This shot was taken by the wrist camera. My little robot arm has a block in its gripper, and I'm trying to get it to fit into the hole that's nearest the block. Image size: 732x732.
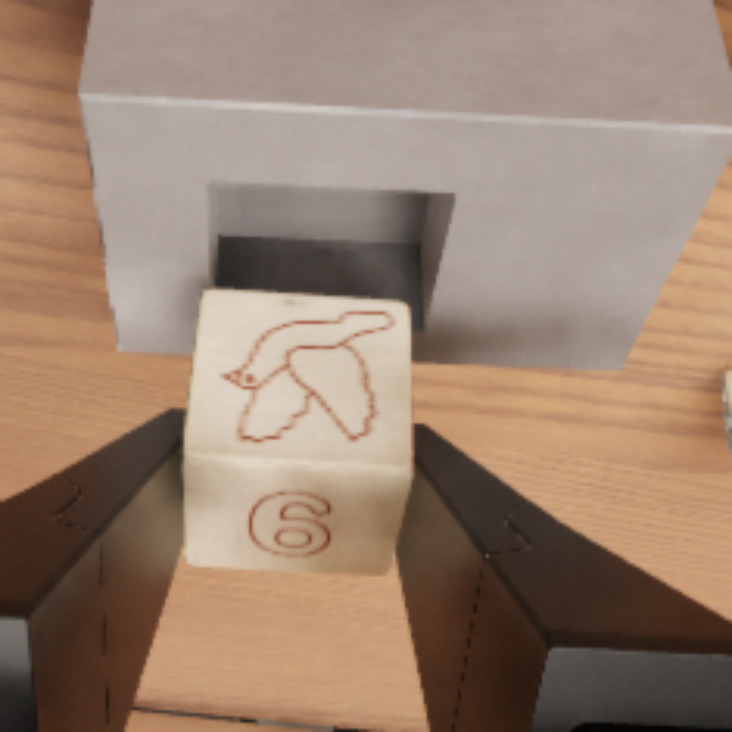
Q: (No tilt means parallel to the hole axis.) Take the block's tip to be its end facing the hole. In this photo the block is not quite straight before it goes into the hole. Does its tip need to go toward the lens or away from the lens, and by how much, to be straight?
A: Toward the lens, 5°

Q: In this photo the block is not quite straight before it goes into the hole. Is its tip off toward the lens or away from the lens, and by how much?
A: Away from the lens, 5°

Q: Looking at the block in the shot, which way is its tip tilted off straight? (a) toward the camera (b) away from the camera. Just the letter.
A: b

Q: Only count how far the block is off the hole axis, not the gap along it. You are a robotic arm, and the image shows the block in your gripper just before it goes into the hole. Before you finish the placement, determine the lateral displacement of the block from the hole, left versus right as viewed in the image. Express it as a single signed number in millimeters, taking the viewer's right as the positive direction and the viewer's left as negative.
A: -3.5 mm

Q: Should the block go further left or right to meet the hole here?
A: right

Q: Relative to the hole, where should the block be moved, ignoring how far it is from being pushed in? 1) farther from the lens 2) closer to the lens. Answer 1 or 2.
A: 2

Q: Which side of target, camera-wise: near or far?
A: Far.

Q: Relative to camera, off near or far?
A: Far
